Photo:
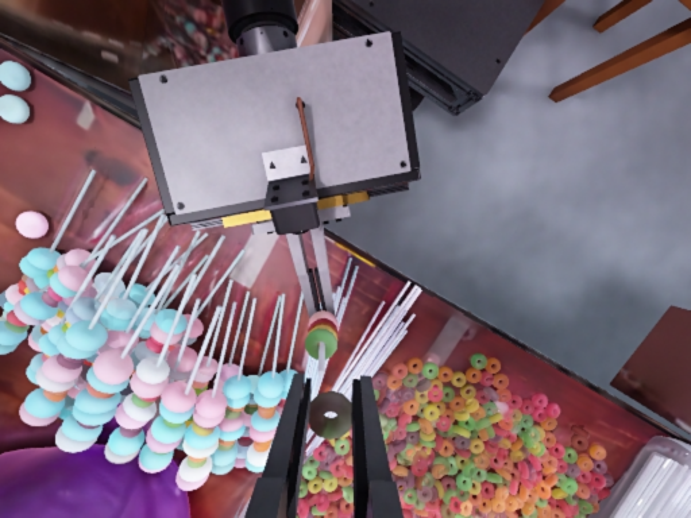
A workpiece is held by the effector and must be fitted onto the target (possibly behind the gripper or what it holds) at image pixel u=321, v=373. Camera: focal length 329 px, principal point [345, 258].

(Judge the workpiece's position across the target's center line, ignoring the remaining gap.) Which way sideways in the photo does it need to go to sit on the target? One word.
left
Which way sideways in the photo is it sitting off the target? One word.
right
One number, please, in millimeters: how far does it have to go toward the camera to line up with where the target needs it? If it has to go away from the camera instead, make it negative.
+3 mm
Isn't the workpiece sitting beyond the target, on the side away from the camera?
Yes
